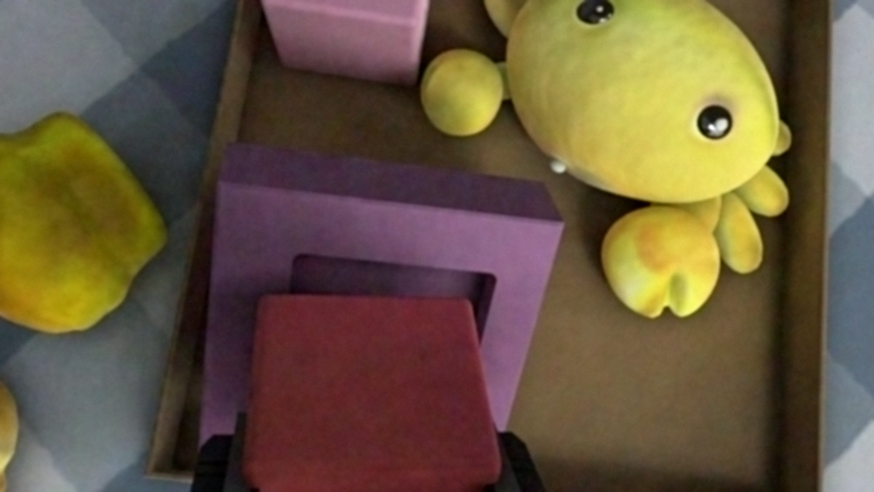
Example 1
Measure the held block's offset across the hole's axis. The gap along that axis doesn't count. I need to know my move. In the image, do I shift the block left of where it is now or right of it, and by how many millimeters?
Right of it, 5.7 mm
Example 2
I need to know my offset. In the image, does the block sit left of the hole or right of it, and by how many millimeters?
Left of it, 5.7 mm
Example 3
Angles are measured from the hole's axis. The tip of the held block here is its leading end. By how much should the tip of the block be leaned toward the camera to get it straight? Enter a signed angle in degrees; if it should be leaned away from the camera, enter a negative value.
-8.4°
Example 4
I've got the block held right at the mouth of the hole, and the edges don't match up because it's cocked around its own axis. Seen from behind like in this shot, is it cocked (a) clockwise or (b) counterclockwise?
b
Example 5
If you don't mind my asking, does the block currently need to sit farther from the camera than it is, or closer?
closer
